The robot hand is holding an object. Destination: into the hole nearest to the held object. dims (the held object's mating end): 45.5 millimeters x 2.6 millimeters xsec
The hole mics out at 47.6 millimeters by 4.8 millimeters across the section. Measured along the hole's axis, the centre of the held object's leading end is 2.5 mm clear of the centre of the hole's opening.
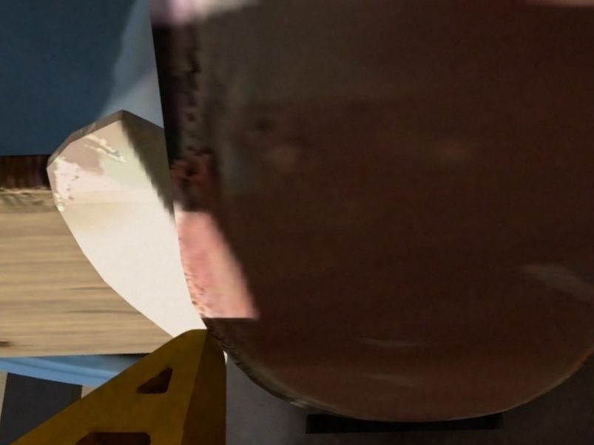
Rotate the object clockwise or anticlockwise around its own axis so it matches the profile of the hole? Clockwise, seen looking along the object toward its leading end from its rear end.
anticlockwise
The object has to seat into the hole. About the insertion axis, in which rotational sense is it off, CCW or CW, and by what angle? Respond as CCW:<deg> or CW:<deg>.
CW:2
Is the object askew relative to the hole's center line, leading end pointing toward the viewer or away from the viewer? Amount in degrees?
away, 8°
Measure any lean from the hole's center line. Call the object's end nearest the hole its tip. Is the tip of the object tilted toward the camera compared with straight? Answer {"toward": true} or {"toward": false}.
{"toward": false}
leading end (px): (402, 416)
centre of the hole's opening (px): (404, 421)
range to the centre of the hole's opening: 21.8 cm
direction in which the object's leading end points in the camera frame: [0.02, 0.29, 0.96]
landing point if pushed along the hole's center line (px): (402, 419)
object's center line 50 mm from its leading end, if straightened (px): (411, 339)
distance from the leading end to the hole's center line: 0.1 cm
